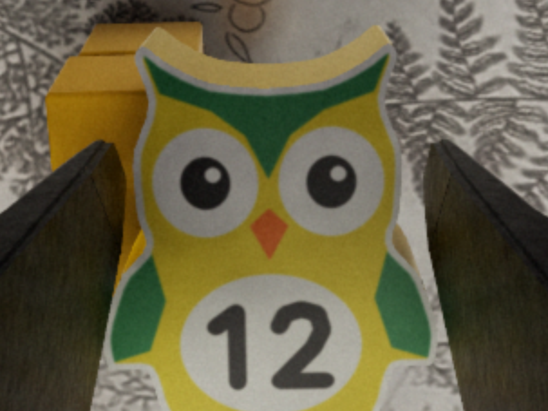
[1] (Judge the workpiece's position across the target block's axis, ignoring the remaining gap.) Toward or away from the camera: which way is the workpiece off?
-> Toward the camera
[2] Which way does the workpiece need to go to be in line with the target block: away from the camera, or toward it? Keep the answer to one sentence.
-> It needs to go away from the camera.
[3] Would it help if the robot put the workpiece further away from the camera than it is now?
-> Yes
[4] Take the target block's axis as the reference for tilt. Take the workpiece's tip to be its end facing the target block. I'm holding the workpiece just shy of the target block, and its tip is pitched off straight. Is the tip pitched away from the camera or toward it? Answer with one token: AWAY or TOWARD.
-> AWAY
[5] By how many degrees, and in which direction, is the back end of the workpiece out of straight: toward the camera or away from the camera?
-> 4.8°, toward the camera
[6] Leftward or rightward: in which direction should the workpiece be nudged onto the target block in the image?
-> Leftward
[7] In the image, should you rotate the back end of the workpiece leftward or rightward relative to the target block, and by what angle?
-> Rightward, 3.7°
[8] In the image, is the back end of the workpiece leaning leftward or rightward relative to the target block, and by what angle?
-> Leftward, 3.7°
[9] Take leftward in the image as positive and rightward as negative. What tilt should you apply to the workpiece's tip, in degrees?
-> 3.7°
